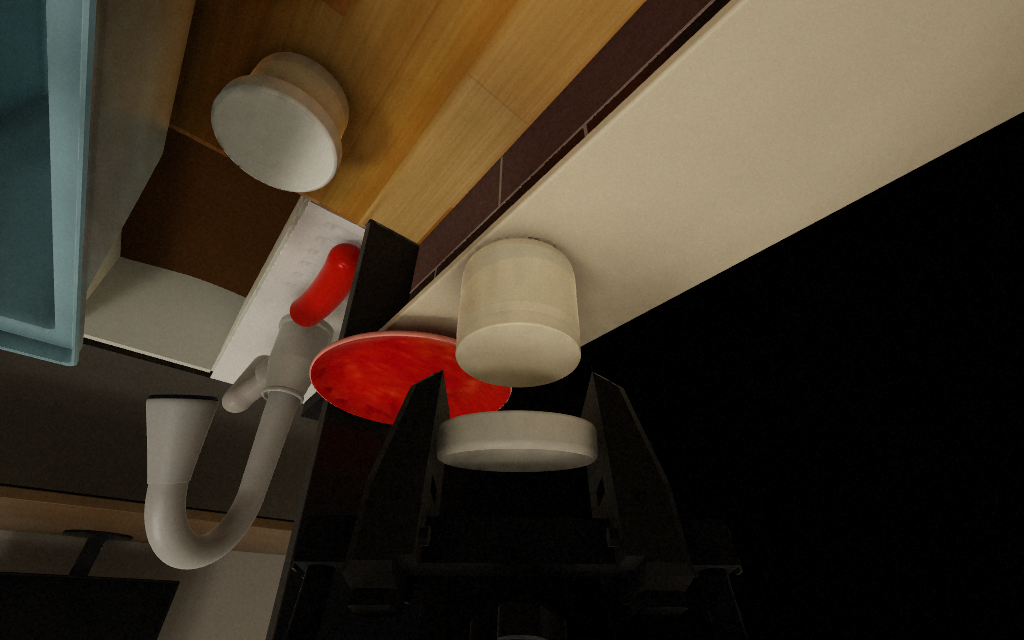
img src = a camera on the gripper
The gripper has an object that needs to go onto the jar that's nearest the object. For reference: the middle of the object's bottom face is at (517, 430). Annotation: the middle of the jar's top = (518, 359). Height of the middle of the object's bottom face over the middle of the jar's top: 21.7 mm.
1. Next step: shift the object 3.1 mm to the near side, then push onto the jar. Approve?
No. Swing the object's rear end 9° to the near side, pivoting on its leading end. Then make that move, and slide it straight on.
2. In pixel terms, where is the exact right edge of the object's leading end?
(594, 430)
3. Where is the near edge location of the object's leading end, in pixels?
(517, 410)
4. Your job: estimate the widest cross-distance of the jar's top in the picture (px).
125 px
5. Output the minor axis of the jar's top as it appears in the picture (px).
63 px
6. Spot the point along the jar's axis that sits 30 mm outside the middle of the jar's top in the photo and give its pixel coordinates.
(517, 455)
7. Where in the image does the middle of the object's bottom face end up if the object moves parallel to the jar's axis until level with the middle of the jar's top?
(517, 364)
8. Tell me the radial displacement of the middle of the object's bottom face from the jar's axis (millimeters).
3.1 mm
